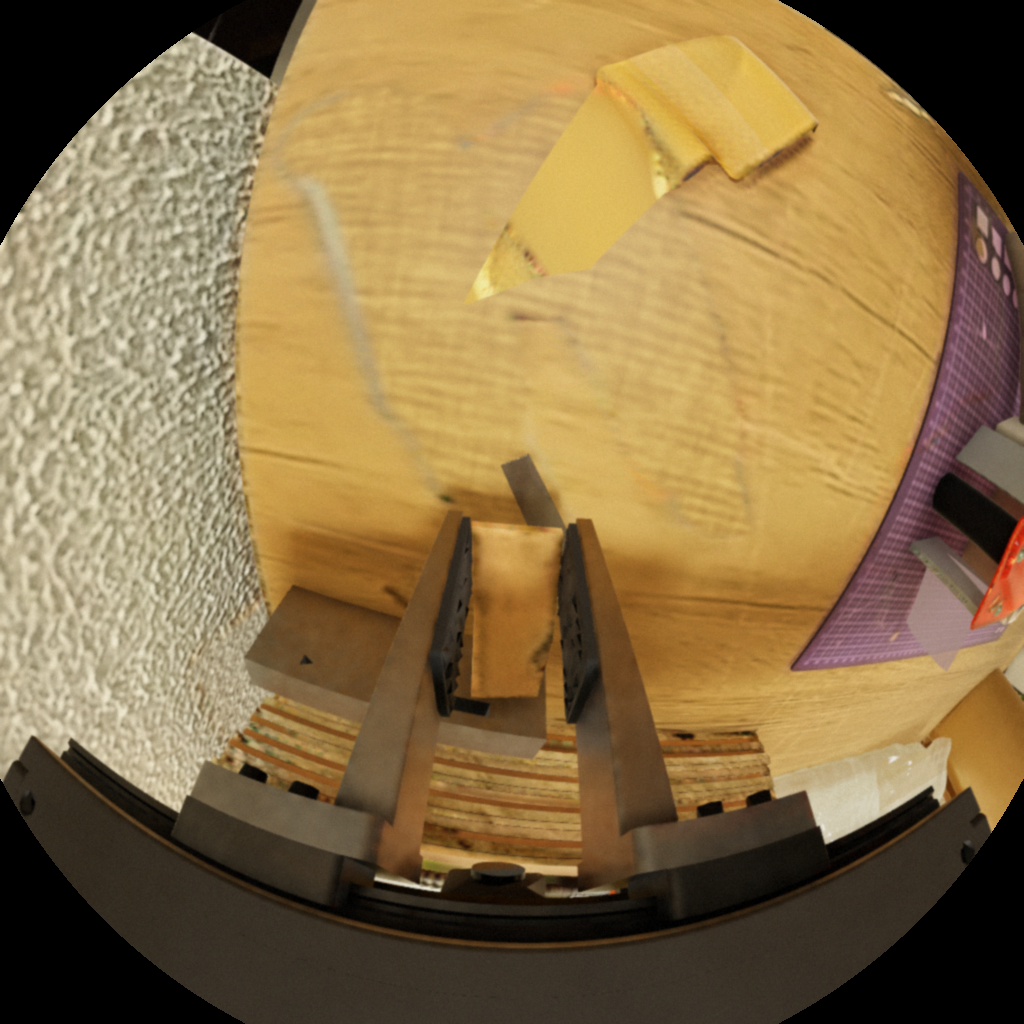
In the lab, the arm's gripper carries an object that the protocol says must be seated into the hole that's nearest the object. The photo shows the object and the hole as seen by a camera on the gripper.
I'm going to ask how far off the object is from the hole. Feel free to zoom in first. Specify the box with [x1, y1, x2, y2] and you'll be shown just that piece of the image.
[370, 460, 670, 760]
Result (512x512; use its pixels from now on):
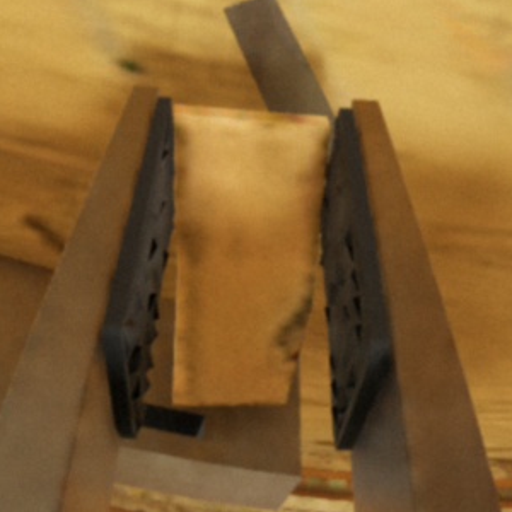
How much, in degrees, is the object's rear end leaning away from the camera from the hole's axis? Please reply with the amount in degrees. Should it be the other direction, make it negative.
-3
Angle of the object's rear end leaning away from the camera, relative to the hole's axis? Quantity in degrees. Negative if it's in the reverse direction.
-3
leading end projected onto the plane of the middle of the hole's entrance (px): (216, 429)
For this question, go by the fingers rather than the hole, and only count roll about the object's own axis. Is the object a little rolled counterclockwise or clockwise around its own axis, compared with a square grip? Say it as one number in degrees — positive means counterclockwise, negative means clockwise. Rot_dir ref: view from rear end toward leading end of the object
+7
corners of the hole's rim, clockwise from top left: (85, 389), (205, 415), (203, 438), (79, 411)
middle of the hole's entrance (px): (143, 414)
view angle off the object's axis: 33°
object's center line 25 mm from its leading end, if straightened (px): (261, 333)
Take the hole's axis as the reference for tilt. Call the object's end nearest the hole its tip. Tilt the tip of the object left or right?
Left
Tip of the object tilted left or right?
Right
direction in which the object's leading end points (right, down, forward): [-0.07, 0.86, 0.50]
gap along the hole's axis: 12.4 mm
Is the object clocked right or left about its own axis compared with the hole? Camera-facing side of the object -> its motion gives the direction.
right
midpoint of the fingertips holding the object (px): (250, 162)
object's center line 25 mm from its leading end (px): (236, 331)
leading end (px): (229, 401)
